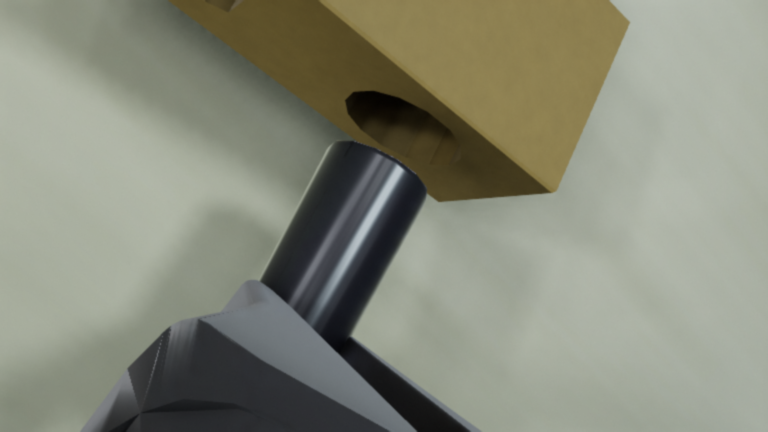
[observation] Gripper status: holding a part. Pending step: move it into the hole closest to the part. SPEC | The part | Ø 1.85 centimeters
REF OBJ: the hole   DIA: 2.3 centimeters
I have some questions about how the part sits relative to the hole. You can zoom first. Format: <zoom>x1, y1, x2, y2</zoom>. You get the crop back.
<zoom>170, 0, 560, 390</zoom>
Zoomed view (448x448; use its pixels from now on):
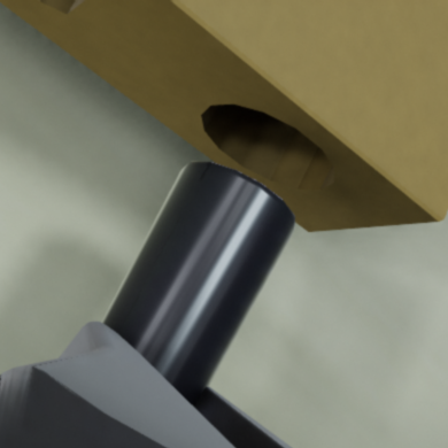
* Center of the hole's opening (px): (267, 149)
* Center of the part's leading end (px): (240, 196)
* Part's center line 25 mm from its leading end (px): (158, 348)
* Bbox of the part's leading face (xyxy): [183, 159, 296, 230]
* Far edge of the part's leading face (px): (231, 213)
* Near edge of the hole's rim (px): (282, 120)
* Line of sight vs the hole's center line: 67°
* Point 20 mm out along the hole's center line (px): (209, 260)
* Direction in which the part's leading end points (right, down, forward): [0.45, -0.85, 0.28]
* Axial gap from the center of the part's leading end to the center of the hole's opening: 11 mm
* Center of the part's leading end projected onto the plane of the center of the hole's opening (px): (272, 134)
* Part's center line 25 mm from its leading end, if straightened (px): (160, 349)
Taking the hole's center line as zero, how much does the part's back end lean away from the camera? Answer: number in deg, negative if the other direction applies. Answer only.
0
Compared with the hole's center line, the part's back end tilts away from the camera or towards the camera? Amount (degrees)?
0°
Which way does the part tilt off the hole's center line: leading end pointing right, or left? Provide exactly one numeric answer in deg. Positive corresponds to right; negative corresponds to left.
+1
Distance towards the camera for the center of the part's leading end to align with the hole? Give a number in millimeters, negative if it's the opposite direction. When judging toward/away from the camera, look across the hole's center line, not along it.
-6
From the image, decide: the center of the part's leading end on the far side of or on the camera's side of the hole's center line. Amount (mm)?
Camera's side, 6 mm
